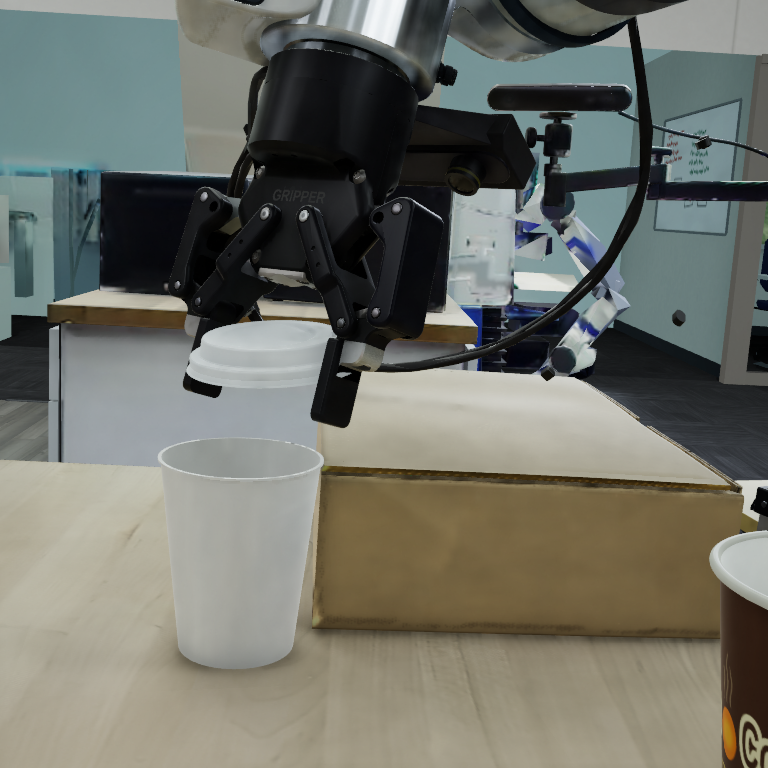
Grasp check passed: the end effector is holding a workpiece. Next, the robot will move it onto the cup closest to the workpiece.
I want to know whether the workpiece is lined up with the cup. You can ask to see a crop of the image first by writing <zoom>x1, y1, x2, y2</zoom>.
<zoom>30, 230, 400, 600</zoom>
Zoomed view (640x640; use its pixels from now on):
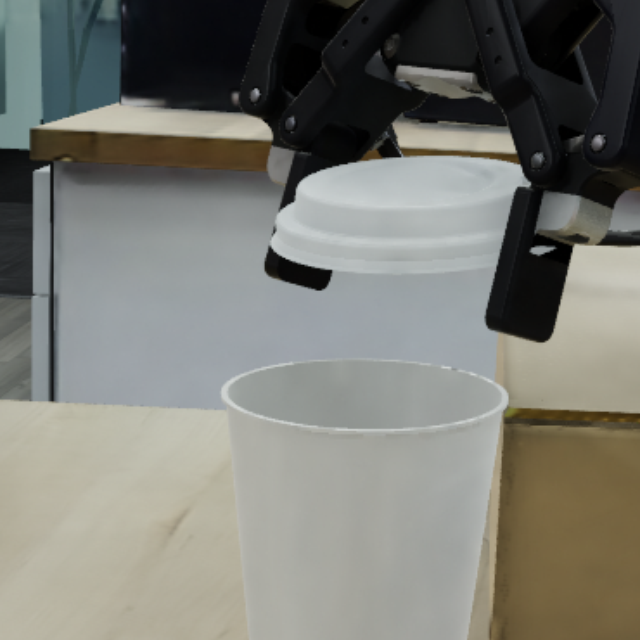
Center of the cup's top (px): [366, 391]
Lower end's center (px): [421, 234]
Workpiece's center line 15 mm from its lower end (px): [419, 181]
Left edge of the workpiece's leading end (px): [270, 240]
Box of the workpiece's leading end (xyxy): [271, 200, 569, 273]
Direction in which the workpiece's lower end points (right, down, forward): [0.01, 0.96, 0.26]
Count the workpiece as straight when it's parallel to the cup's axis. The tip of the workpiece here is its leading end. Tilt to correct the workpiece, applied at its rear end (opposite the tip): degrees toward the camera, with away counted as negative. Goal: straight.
-5°
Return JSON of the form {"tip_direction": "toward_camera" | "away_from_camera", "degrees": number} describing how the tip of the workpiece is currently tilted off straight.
{"tip_direction": "away_from_camera", "degrees": 5}
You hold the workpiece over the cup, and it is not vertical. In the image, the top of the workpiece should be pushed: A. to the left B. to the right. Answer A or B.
B
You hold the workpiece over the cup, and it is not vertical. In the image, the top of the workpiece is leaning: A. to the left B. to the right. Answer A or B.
A
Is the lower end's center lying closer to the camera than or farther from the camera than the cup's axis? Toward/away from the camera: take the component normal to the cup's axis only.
Farther
